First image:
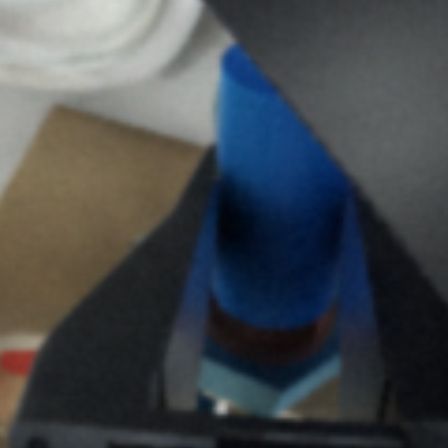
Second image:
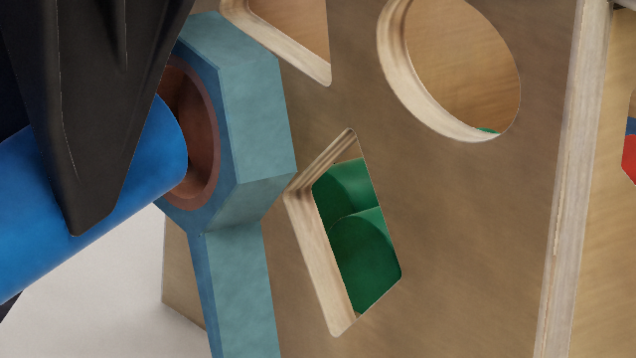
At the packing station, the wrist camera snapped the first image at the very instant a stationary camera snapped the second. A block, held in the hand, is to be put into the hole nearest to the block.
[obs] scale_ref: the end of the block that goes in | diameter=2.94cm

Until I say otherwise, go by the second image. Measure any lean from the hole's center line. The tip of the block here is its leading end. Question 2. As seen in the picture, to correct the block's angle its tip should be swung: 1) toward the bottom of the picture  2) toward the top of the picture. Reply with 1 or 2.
1
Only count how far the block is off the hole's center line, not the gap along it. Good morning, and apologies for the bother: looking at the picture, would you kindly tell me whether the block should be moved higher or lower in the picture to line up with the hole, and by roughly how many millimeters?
Lower, by 1.9 mm
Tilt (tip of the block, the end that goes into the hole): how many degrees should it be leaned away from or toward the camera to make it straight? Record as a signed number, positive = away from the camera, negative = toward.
-4°
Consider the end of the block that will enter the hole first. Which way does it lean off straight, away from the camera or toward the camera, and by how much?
Away from the camera, 4°
